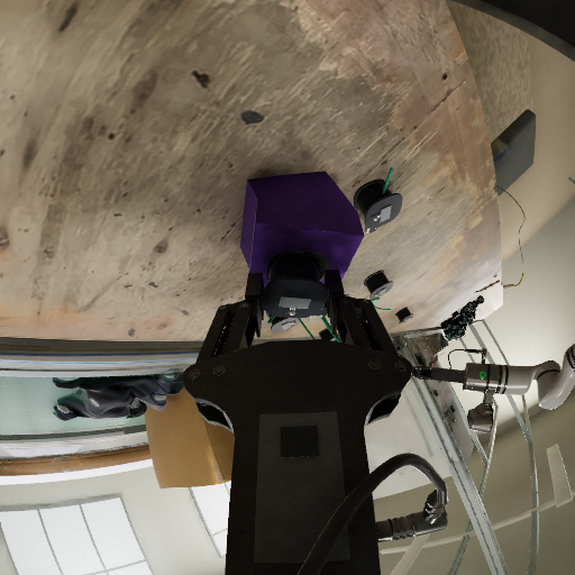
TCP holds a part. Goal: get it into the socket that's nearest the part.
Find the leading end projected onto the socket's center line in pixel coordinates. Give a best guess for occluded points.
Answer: (298, 272)

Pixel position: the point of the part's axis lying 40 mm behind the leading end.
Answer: (295, 329)

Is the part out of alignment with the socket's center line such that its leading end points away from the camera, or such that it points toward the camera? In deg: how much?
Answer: away, 3.5°

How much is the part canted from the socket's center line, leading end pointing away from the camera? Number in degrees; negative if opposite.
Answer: 3.5

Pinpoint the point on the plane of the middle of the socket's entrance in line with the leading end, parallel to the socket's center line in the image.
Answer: (293, 268)

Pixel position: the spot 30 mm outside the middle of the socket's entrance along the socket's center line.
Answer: (301, 313)

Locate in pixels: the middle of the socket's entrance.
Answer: (298, 270)

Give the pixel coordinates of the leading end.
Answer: (293, 271)

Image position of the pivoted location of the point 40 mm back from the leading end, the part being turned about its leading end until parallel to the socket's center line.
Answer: (296, 332)

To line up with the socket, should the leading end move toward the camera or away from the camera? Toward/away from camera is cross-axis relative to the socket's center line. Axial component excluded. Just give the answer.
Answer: away

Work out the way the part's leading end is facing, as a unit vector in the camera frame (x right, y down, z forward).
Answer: [-0.01, -0.78, 0.63]
